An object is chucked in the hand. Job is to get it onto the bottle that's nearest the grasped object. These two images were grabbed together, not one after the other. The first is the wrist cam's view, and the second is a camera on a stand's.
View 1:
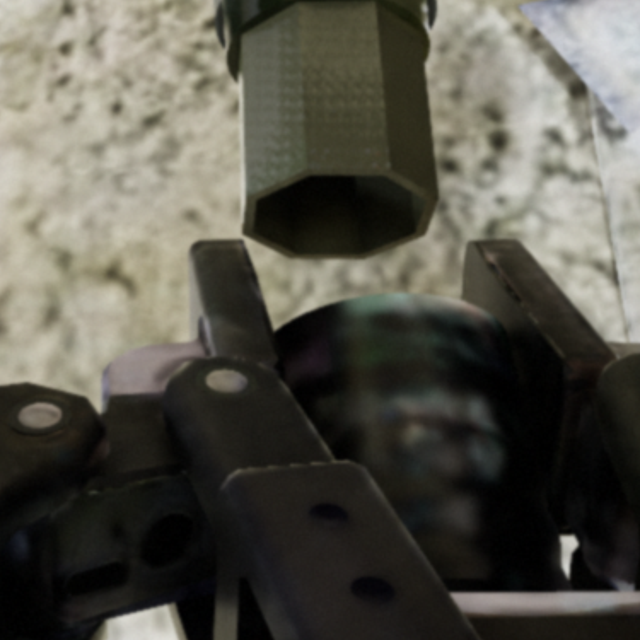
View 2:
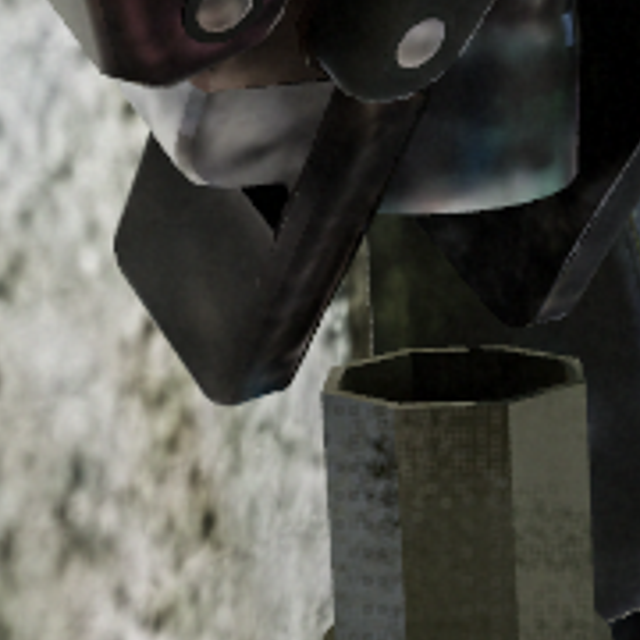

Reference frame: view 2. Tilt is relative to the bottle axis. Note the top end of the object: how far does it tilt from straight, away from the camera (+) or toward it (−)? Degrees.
-9°
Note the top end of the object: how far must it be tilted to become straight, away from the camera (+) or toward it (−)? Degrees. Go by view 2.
9°
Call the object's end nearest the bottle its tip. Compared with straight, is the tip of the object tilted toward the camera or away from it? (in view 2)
The tip is tilted 9° away from the camera.
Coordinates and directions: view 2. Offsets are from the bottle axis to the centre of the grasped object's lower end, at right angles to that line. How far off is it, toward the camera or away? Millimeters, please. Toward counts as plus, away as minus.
+2.0 mm
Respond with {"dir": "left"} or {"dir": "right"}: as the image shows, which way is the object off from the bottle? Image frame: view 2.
{"dir": "left"}
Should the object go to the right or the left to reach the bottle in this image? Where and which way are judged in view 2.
The right
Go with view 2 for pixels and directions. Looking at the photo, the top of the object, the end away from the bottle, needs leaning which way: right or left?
left
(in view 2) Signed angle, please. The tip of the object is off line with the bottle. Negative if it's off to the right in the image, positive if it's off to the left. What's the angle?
3°
